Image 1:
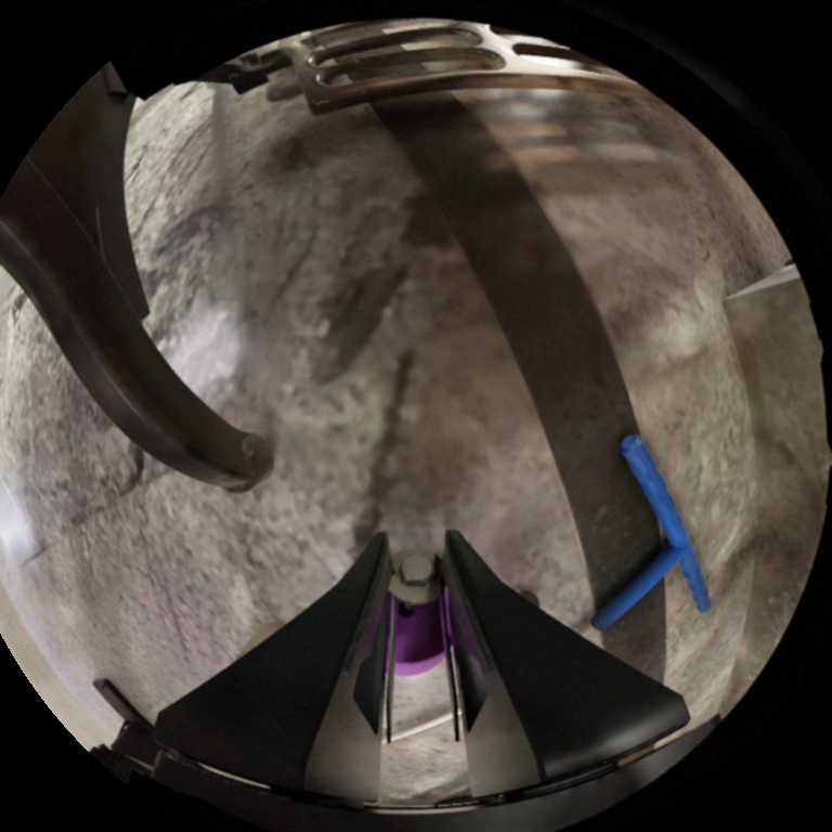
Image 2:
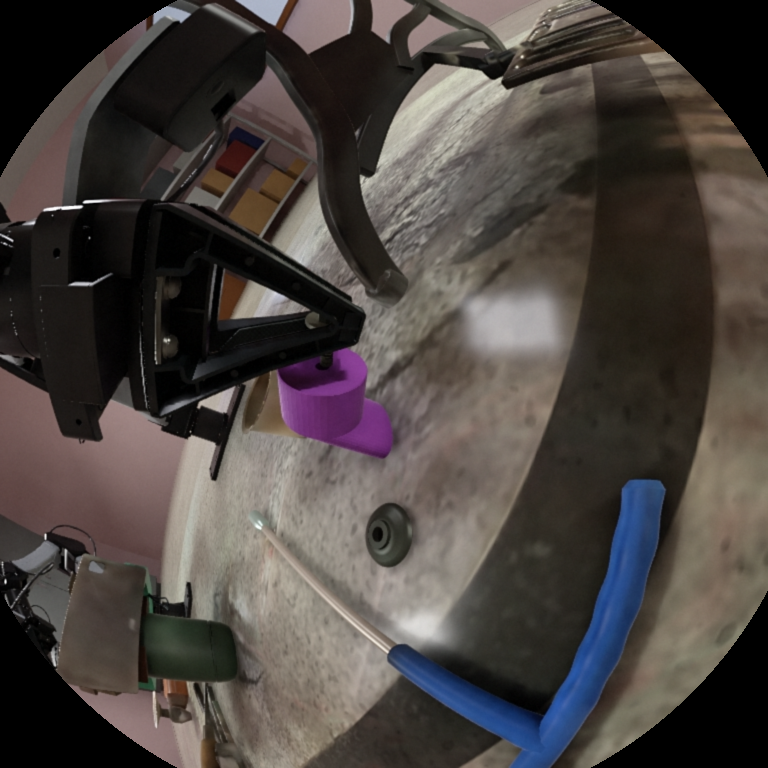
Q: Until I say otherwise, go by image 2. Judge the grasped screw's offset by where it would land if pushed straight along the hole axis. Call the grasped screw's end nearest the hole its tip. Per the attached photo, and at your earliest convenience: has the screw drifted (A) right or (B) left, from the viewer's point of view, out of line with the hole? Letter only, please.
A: A
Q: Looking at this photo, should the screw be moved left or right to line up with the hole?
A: It should be moved left.
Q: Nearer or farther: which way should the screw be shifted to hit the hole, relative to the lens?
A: Farther
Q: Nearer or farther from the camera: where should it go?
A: farther
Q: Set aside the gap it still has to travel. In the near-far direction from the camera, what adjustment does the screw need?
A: Move it farther from the camera.
